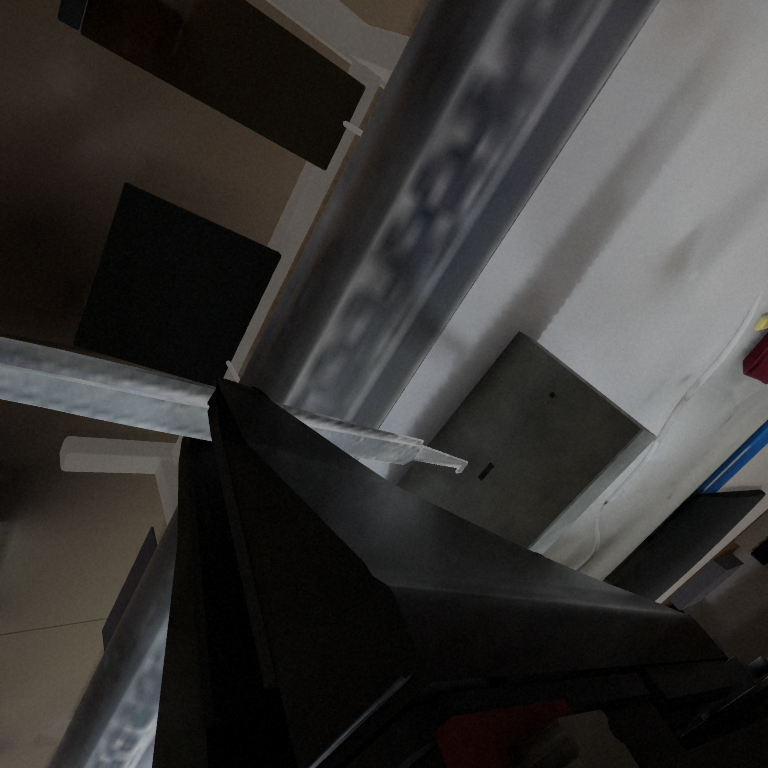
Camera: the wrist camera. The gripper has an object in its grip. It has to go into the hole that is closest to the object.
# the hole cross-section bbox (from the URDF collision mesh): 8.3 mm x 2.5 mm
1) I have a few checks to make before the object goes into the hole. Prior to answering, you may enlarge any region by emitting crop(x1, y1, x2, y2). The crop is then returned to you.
crop(390, 420, 510, 540)
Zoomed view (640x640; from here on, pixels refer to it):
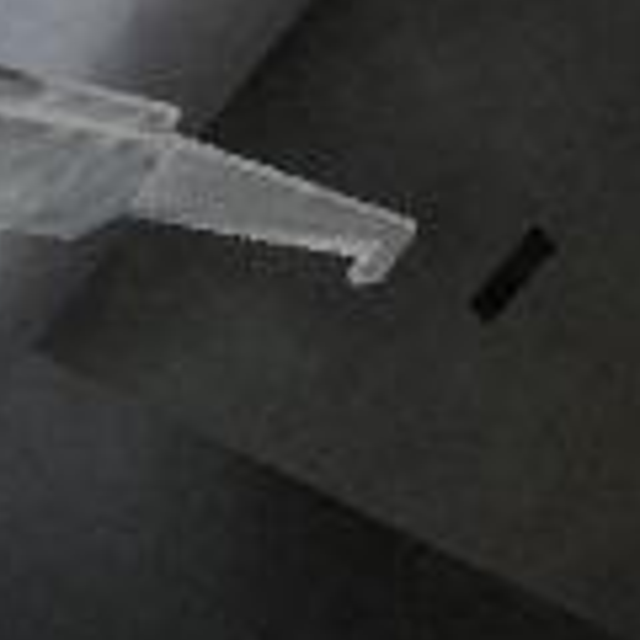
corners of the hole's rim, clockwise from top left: x=535, y=224, x=556, y=247, x=487, y=326, x=467, y=303

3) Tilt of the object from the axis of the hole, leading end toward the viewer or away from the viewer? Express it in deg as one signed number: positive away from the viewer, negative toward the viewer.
3

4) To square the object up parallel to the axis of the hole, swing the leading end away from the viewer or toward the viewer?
toward

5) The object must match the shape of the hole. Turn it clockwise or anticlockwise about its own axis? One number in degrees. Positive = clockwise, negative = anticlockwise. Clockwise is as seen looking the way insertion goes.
-1
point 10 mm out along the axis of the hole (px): x=439, y=261

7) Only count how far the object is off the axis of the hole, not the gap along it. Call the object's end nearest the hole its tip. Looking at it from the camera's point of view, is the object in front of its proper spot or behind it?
behind

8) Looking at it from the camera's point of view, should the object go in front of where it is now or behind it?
front
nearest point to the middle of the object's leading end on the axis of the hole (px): x=433, y=260
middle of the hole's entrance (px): x=511, y=275
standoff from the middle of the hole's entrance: 1.1 cm
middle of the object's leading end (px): x=398, y=252
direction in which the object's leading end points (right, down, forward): [0.63, 0.22, 0.74]
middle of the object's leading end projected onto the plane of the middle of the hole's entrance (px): x=477, y=267
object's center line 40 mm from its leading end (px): x=70, y=188
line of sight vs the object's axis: 31°
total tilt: 3°
